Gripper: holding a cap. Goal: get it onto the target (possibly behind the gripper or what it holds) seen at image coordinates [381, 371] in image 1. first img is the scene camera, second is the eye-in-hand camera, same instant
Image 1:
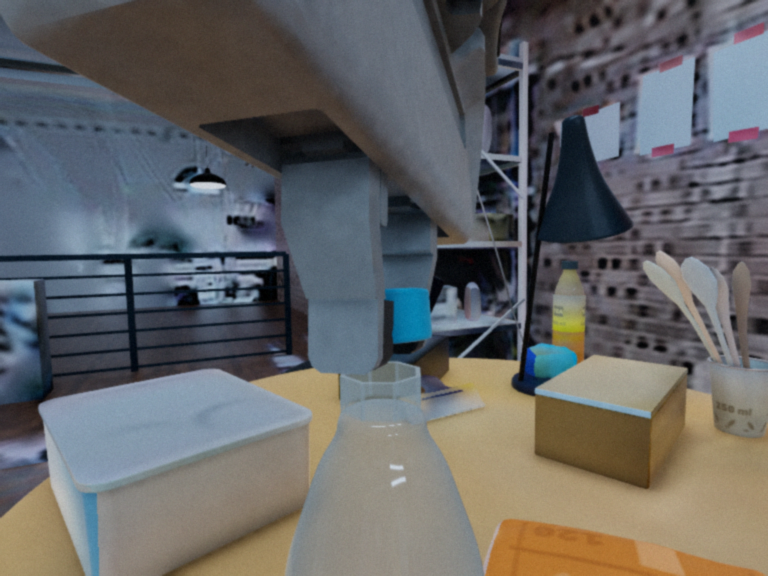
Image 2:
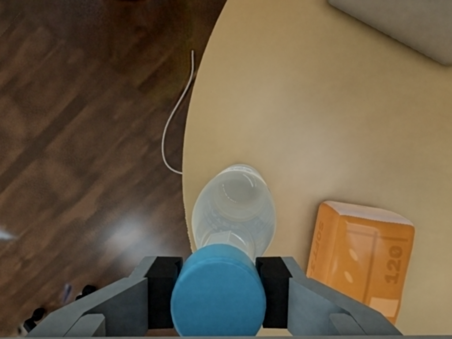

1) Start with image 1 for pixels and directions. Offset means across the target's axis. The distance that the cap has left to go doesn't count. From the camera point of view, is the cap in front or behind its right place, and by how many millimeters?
In front, 1 mm
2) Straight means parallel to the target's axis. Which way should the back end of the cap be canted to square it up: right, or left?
It should be canted right.
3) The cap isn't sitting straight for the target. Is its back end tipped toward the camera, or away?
Away
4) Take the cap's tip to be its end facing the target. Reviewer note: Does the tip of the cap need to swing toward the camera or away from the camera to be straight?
The tip needs to swing 9° away from the camera.
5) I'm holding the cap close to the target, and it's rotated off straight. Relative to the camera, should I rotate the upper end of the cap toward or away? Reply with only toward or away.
toward
